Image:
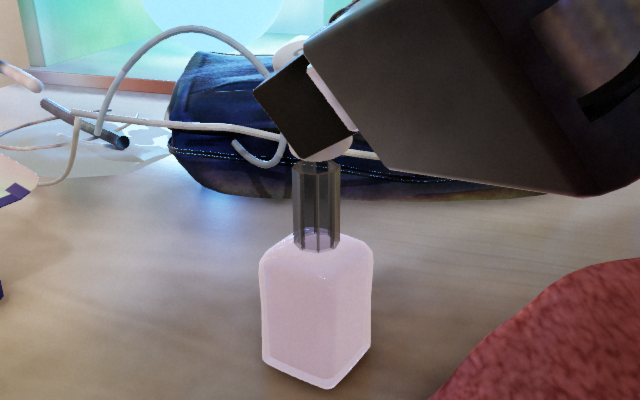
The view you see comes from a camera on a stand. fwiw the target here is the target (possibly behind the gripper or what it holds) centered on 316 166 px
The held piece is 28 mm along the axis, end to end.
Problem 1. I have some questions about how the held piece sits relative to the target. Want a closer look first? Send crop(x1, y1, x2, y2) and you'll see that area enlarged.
crop(250, 100, 360, 210)
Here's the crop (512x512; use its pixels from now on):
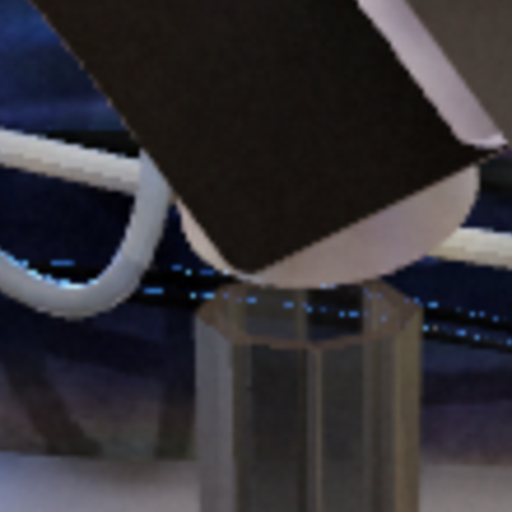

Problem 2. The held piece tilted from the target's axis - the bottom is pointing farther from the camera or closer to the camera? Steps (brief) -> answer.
If it were straight, the held piece would be seen about 71° from end-on
It's seen about 56° from end-on
Its back end leans 71 - 56 = 15° closer to the camera, so its bottom points farther from the camera
Answer: farther

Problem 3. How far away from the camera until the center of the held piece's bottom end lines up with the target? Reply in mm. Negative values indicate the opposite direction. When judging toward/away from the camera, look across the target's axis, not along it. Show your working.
Bottom at [330, 201], target at [308, 309]
Gap along the axis ≈ 6.1 mm
Pushed straight on, it lands at [330, 296]
Its miss has a component of 12.8 px farther from the camera
Scale that way ≈ 5.89 px/mm
Offset = 12.8 / 5.89 = 2.2 mm
Answer: -2.2

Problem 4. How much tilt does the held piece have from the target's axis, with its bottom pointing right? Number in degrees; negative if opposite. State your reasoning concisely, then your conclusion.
Bottom at [330, 201]
10 mm back along its center line: [306, 58]
If it were straight, that would be at [330, 38]
The difference has a component of 24.2 px left
At about 17.23 px/mm, that's 24.2 / 17.23 = 1.4 mm
Its back end leans asin(1.4 / 10) = 8° that way, so its bottom points right
Answer: 8
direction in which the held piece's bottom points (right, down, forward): [0.14, 0.77, 0.63]
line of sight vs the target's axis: 69°
